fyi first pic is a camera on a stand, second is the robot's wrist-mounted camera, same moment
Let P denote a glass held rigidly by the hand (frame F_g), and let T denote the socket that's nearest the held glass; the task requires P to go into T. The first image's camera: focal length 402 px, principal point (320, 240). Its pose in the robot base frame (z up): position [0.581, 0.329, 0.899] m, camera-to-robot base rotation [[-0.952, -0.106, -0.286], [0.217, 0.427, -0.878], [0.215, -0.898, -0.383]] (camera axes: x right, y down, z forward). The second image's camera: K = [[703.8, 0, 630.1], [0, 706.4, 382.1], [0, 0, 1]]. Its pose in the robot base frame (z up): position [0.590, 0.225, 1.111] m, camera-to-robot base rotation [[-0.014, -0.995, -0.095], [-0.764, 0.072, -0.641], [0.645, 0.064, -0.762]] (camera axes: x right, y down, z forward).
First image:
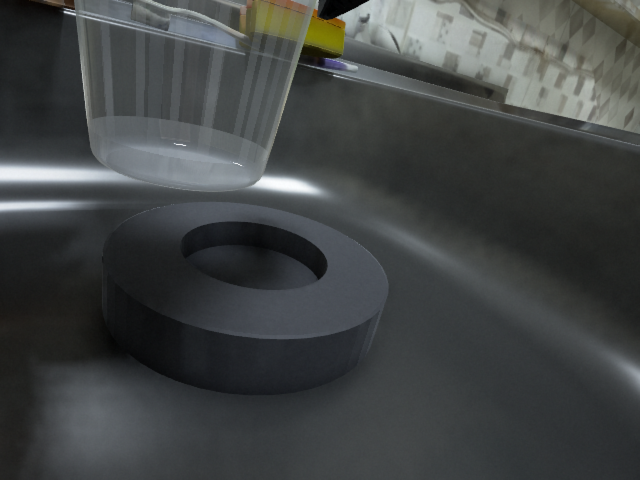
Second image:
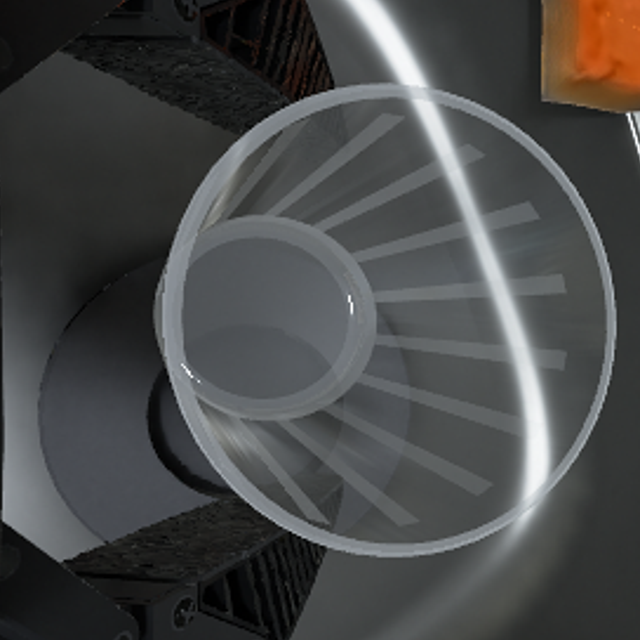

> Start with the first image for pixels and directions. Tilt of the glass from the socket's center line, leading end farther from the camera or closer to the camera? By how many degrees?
0°
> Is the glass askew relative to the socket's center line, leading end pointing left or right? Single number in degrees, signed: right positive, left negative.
-1
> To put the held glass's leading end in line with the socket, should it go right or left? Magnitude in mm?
right, 35 mm
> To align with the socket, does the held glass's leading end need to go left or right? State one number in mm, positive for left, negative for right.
-35
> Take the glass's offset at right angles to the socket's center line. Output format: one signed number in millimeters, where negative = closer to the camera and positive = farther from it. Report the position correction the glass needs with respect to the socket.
3
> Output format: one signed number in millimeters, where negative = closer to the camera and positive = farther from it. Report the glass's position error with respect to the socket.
-3
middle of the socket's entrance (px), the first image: (256, 250)
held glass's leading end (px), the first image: (182, 167)
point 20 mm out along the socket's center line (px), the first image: (263, 210)
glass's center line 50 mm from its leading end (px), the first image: (196, 28)
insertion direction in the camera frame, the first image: [-0.22, 0.90, 0.38]
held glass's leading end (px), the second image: (266, 319)
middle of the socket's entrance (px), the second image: (253, 413)
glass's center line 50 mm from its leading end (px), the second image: (312, 321)
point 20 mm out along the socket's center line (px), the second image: (266, 418)
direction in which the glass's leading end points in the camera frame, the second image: [-0.65, -0.08, 0.76]
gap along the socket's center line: 34 mm
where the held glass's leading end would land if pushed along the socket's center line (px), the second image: (243, 319)
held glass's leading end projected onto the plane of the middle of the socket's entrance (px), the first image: (175, 243)
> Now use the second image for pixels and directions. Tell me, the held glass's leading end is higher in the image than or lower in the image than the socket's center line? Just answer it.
higher
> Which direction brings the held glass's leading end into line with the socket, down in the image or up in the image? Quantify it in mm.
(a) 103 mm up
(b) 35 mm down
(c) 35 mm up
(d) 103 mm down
b
